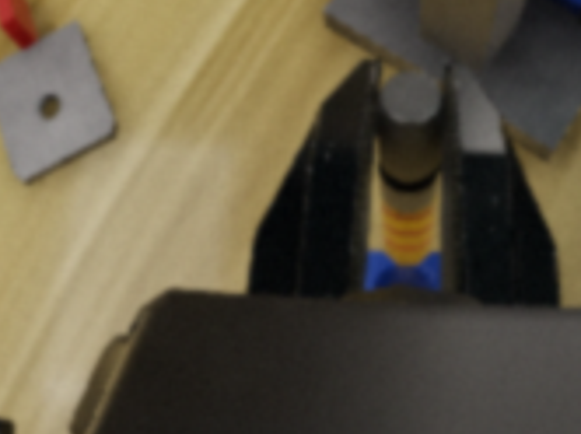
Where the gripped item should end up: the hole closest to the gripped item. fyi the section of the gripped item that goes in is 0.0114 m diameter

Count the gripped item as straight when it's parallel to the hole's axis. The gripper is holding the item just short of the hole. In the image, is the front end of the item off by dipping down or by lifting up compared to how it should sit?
down
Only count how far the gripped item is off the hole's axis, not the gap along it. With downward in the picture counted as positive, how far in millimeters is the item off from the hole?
-8 mm
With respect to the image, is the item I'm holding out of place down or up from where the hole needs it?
up
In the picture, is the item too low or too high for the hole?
It's too high in the picture.
